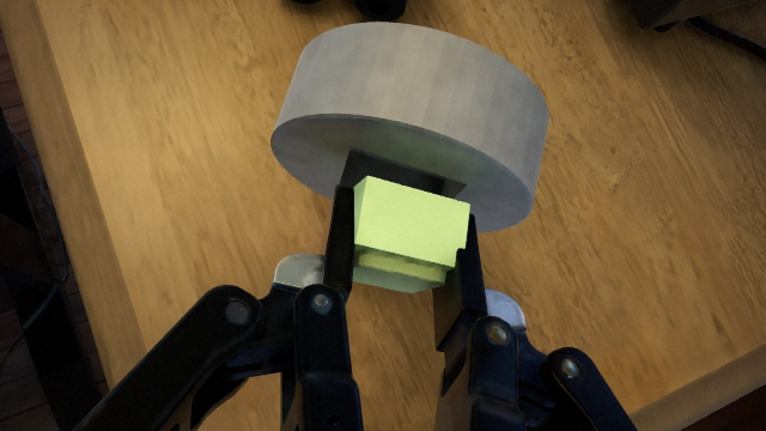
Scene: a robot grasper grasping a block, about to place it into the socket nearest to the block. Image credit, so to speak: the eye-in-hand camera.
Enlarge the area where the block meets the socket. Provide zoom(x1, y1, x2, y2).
zoom(320, 100, 580, 360)
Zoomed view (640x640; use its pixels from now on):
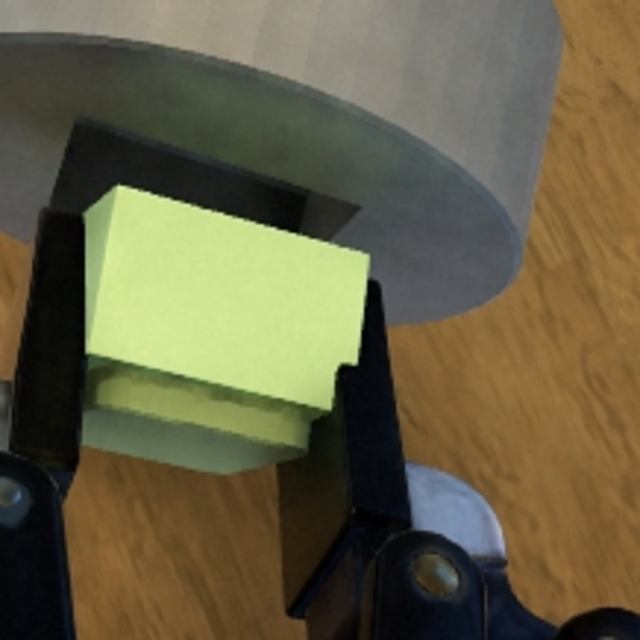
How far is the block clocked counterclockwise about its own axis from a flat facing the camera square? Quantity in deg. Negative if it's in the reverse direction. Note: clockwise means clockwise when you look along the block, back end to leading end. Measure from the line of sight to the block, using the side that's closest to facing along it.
-20
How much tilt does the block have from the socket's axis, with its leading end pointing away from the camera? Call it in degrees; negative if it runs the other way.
-1
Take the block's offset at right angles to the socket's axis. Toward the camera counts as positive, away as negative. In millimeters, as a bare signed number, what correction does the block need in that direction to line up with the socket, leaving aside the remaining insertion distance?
-13.8
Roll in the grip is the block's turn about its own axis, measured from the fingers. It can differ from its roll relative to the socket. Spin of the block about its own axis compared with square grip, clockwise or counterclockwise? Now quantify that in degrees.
Clockwise, 8°
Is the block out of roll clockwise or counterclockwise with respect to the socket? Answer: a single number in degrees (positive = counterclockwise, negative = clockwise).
-11
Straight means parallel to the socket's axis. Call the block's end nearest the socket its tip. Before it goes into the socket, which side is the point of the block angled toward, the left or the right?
It's angled toward the left.
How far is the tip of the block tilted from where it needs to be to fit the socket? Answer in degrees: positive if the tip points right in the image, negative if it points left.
-6°
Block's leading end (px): [195, 253]
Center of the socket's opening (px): [191, 208]
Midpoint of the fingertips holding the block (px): [189, 294]
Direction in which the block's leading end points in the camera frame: [0.15, -0.95, 0.28]
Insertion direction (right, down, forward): [0.26, -0.92, 0.30]
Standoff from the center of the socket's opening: 10.8 mm
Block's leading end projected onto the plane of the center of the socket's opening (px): [216, 174]
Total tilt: 6°
